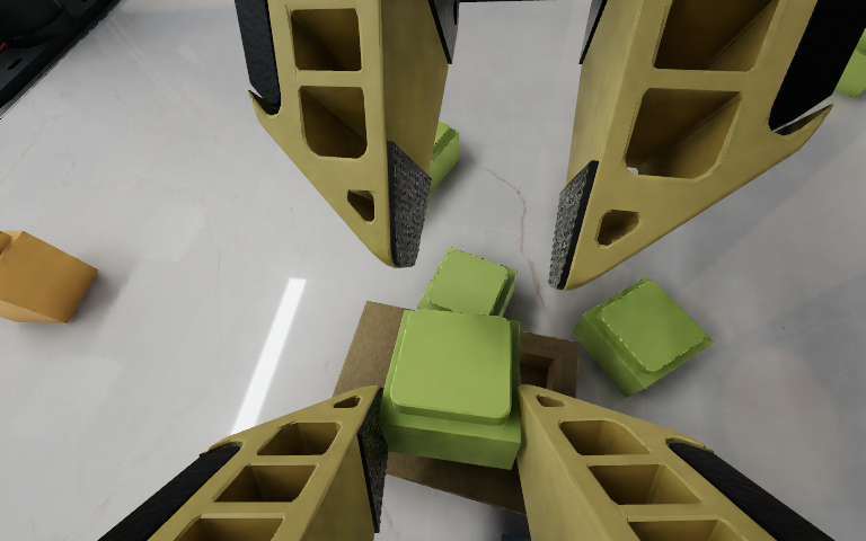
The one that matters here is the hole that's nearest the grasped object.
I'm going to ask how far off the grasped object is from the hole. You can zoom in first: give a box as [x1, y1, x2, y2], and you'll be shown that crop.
[200, 151, 590, 541]
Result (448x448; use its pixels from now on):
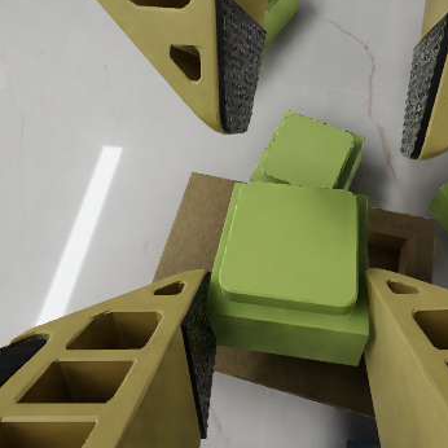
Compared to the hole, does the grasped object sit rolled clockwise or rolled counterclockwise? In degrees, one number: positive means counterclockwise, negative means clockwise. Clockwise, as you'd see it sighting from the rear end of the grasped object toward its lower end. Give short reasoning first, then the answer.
Across its lower end, its midline runs from (229, 278) to (358, 294)
Matched to the hole, that would run from (231, 271) to (357, 302)
So it's rolled about 7° counterclockwise
Answer: 7
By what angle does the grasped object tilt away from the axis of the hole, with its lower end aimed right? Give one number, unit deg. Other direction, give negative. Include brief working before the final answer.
Lower end at (292, 286)
20 mm back along its center line: (292, 245)
If it were straight, that would be at (286, 270)
The difference has a component of 6.1 px right
At about 4.8 px/mm, that's 6.1 / 4.8 = 1.3 mm
Its rear end leans asin(1.3 / 20) = 4° that way, so its lower end points left
Answer: -4
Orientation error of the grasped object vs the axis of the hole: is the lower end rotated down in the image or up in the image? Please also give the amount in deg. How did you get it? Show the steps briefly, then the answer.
Lower end at (292, 286)
20 mm back along its center line: (292, 245)
If it were straight, that would be at (286, 270)
The difference has a component of 26.2 px up in the image
At about 4.89 px/mm, that's 26.2 / 4.89 = 5.4 mm
Its rear end leans asin(5.4 / 20) = 16° that way, so its lower end points down in the image
Answer: down, 16°
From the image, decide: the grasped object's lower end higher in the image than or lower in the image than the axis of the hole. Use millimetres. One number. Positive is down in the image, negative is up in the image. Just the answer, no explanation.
2.0
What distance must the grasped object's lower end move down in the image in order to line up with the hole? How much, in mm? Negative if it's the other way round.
-2.0
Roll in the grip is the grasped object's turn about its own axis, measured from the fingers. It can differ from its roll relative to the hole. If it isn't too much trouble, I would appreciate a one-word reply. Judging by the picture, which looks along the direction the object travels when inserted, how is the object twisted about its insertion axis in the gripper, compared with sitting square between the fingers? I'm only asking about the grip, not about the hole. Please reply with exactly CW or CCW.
CW
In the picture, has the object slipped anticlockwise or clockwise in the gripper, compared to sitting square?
clockwise
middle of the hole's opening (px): (340, 284)
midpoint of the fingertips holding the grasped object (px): (286, 284)
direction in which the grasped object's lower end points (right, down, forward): [0.04, 0.70, 0.72]
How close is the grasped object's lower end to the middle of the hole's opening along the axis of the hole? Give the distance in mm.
Hard to tell from nearly end-on: about 0 to 13 mm. A side view would help.
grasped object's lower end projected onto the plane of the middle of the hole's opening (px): (294, 292)
